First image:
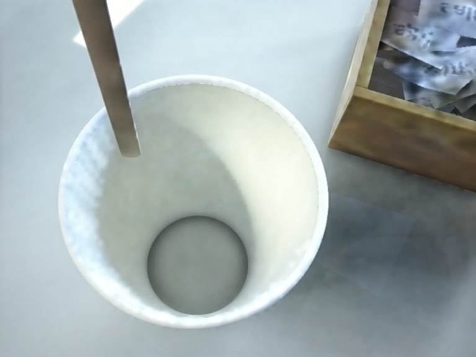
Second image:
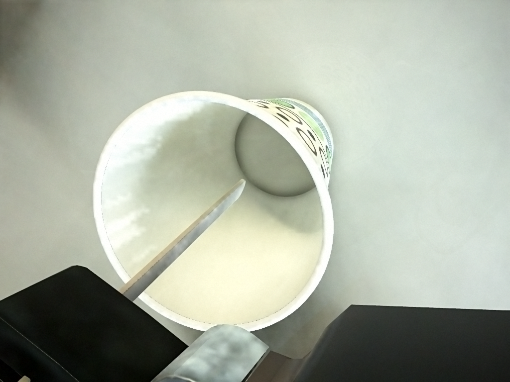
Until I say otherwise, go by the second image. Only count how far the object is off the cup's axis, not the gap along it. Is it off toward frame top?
Yes
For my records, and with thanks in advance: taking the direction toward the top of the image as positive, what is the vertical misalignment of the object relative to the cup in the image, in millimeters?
+15.5 mm
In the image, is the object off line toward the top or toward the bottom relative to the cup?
Toward the top
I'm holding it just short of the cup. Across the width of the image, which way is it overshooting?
To the right.
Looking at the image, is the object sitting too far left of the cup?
No
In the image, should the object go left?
Yes
